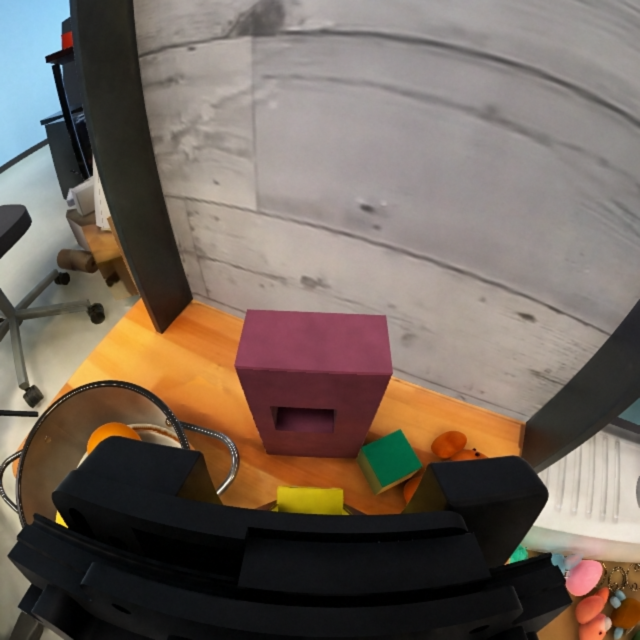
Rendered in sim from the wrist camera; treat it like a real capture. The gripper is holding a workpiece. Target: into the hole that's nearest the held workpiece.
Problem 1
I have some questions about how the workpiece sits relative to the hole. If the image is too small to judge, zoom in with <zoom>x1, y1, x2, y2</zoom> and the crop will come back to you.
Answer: <zoom>230, 370, 400, 540</zoom>
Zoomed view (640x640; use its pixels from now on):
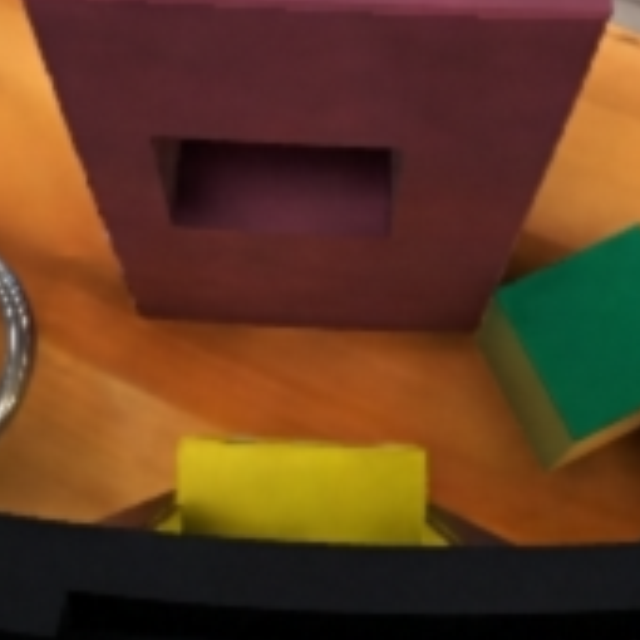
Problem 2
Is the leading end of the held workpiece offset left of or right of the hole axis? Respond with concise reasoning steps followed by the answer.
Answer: Leading end at [307, 442], hole at [278, 192]
Gap along the axis ≈ 34.7 mm
Pushed straight in, it lands at [318, 200]
Its miss has a component of 39.9 px right
Scale that way ≈ 7.21 px/mm
Offset = 39.9 / 7.21 = 5.5 mm
So: right
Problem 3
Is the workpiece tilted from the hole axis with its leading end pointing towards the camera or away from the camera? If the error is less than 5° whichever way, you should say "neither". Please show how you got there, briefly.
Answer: If it were straight, the workpiece would be seen about 79° from end-on
It's seen about 92° from end-on
Its back end leans 92 - 79 = 13° away from the camera, so its leading end points towards the camera
So: towards
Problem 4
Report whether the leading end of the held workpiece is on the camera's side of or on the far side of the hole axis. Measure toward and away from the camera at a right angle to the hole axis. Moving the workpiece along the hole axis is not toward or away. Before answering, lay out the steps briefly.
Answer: Leading end at [307, 442], hole at [278, 192]
Gap along the axis ≈ 34.7 mm
Pushed straight in, it lands at [318, 200]
Its miss has a component of 6.4 px away from the camera
Scale that way ≈ 2.73 px/mm
Offset = 6.4 / 2.73 = 2.3 mm
So: far side
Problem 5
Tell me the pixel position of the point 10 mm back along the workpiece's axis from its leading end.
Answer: [303, 516]
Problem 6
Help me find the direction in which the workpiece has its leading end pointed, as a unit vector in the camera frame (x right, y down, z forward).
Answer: [0.04, -0.88, 0.46]
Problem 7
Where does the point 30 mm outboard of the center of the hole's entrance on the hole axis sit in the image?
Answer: [265, 401]
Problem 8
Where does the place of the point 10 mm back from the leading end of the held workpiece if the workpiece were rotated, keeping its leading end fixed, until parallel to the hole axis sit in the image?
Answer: [303, 516]
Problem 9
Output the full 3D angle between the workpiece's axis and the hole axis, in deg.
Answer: 13
